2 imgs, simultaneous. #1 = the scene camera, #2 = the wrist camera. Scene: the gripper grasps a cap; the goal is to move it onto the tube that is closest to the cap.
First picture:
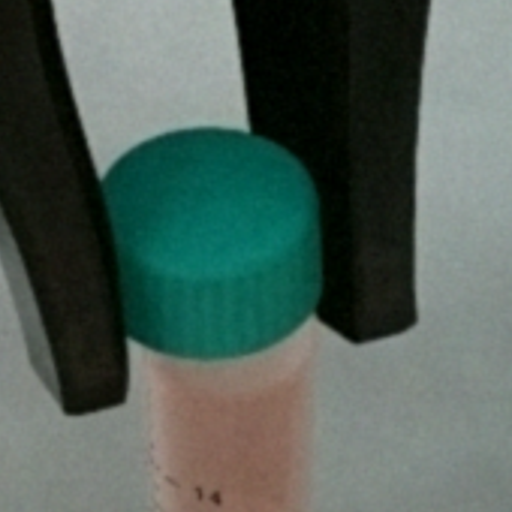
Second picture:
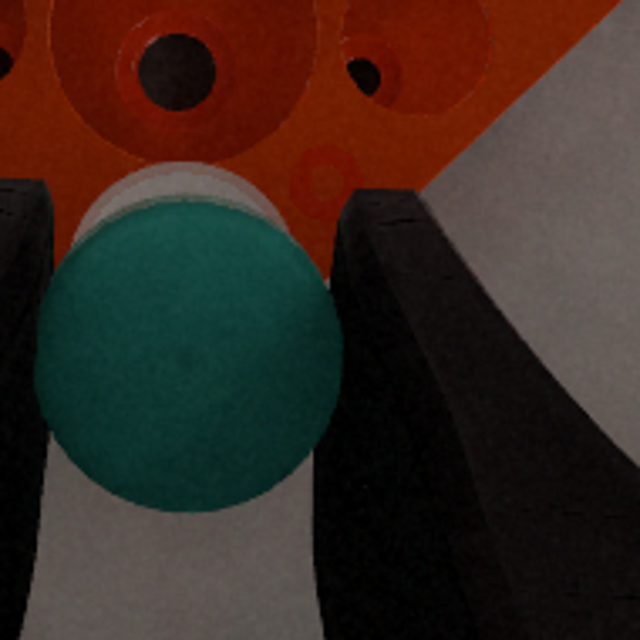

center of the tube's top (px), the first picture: (228, 332)
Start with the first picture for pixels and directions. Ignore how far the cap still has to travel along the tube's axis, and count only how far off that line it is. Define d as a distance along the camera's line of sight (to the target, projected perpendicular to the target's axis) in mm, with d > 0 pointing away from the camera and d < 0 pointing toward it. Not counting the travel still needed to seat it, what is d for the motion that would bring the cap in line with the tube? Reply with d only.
-4.2
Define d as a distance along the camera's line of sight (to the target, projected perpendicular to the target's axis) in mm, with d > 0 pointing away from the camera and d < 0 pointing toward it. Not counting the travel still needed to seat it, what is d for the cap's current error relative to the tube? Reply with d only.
4.2
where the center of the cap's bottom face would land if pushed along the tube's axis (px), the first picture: (208, 299)
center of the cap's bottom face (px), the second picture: (186, 344)
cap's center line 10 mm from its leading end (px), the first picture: (206, 199)
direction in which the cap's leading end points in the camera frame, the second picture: [-0.02, 0.03, 1.00]
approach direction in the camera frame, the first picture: [0.08, 0.74, 0.66]
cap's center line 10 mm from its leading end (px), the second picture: (188, 357)
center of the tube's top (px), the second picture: (182, 277)
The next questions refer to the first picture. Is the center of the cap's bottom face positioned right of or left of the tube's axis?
left
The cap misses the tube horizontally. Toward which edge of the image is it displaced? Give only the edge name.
left
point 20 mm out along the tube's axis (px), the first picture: (224, 173)
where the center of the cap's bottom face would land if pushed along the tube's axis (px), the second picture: (185, 341)
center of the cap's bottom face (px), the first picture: (208, 278)
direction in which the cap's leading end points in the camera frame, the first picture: [0.08, 0.75, 0.65]
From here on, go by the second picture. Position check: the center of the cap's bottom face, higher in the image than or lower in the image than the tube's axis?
lower
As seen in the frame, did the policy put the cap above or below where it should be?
Below
